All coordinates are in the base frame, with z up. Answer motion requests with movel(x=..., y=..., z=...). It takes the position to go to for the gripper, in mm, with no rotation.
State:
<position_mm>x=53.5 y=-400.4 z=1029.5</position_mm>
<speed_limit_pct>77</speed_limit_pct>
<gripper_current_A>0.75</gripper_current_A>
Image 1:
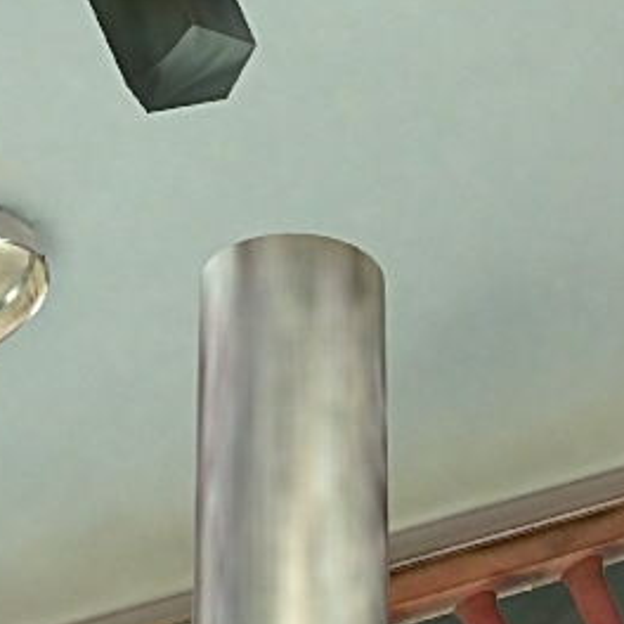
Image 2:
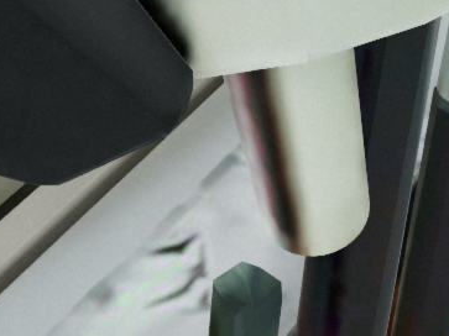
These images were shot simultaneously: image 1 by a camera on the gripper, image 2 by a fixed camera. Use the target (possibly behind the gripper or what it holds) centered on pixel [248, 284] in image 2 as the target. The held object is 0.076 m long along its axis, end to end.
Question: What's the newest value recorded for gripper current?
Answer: 0.75 A

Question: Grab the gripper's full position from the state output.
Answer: x=53.5 y=-400.4 z=1029.5

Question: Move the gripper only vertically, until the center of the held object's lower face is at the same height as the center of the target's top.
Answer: movel(x=53.5, y=-400.4, z=1016.8)

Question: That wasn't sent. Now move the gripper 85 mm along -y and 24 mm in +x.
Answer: movel(x=77.5, y=-485.4, z=1029.5)
